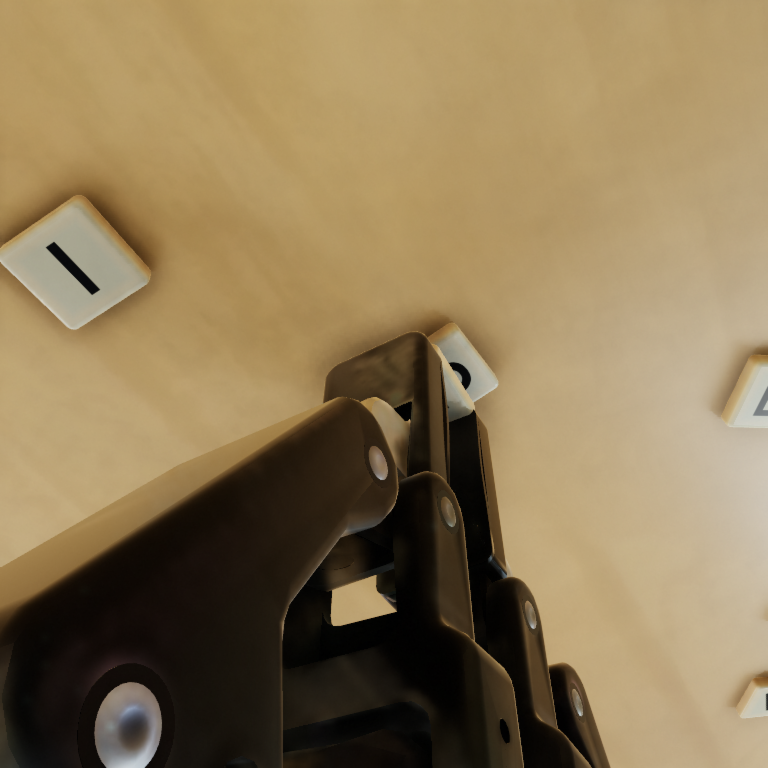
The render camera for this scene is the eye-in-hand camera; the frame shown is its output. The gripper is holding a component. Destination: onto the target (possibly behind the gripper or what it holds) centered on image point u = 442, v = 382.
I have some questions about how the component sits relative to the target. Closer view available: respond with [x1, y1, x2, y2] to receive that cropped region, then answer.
[270, 240, 590, 560]
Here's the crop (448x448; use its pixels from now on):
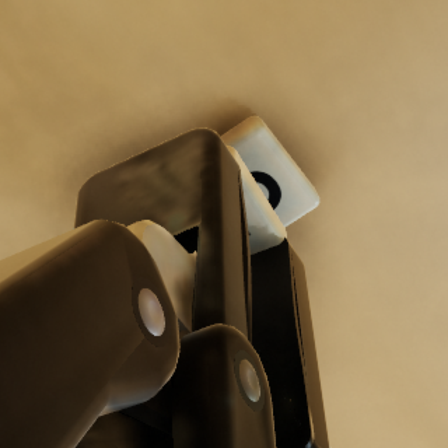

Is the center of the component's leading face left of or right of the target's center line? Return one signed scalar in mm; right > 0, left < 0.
-6

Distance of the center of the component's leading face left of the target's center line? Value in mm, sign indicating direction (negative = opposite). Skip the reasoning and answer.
6

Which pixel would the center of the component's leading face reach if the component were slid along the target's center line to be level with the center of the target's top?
[192, 181]

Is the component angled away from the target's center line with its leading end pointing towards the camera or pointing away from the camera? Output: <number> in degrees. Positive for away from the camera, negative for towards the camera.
-3.5

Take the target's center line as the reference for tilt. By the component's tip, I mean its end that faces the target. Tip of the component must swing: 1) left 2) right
1

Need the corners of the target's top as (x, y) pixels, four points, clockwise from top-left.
[155, 194], [262, 122], [325, 205], [223, 270]

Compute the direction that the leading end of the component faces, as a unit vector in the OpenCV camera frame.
[0.06, -0.67, 0.74]

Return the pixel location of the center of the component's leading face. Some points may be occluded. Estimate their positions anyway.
[201, 208]

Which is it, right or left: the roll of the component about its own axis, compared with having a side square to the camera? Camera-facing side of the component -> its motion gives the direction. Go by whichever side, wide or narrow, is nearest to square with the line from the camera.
Left

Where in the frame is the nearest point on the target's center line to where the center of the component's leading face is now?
[252, 227]

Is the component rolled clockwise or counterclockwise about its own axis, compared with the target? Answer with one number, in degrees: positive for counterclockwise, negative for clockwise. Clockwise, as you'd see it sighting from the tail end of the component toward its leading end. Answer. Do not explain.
-5.7

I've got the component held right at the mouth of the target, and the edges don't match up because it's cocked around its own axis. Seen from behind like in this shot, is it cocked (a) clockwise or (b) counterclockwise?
a

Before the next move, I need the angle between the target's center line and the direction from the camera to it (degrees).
36.5

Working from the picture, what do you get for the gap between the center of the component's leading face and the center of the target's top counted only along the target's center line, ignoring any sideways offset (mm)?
7

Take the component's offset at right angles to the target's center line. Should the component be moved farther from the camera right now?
Yes

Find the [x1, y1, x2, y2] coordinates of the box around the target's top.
[155, 122, 325, 270]

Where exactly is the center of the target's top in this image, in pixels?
[242, 199]
